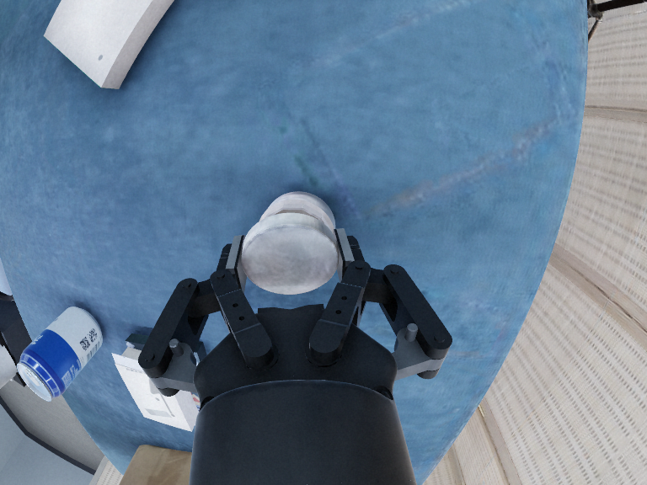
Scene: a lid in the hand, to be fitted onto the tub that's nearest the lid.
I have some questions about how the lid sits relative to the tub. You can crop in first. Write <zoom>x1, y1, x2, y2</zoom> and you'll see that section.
<zoom>180, 180, 340, 340</zoom>
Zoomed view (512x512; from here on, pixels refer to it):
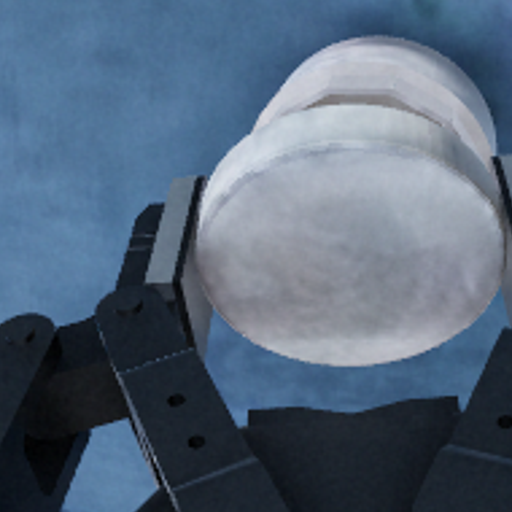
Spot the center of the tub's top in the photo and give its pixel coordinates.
(362, 204)
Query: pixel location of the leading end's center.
(350, 223)
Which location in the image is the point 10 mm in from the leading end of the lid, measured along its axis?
(351, 259)
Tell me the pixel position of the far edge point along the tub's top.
(328, 306)
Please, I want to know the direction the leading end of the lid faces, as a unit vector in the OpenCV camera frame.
[-0.10, -0.66, 0.75]
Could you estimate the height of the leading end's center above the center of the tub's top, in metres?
0.0152 m
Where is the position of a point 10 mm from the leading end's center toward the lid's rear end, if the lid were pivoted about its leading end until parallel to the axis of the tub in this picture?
(343, 245)
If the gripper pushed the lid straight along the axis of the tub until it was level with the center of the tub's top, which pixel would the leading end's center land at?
(360, 193)
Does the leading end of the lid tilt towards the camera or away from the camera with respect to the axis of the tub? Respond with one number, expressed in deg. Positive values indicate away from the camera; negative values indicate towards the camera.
-15
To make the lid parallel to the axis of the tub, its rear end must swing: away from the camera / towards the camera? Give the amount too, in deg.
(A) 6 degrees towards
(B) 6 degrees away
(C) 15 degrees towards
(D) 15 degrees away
C
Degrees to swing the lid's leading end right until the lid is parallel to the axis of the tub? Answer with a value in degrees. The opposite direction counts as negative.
13
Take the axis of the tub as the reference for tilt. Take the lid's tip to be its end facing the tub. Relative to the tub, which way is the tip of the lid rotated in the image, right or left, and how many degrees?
Left, 13 degrees
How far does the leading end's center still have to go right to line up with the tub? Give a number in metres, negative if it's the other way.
0.0010
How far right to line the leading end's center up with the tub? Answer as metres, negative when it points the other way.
0.0010
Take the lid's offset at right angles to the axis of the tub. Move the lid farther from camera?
Yes
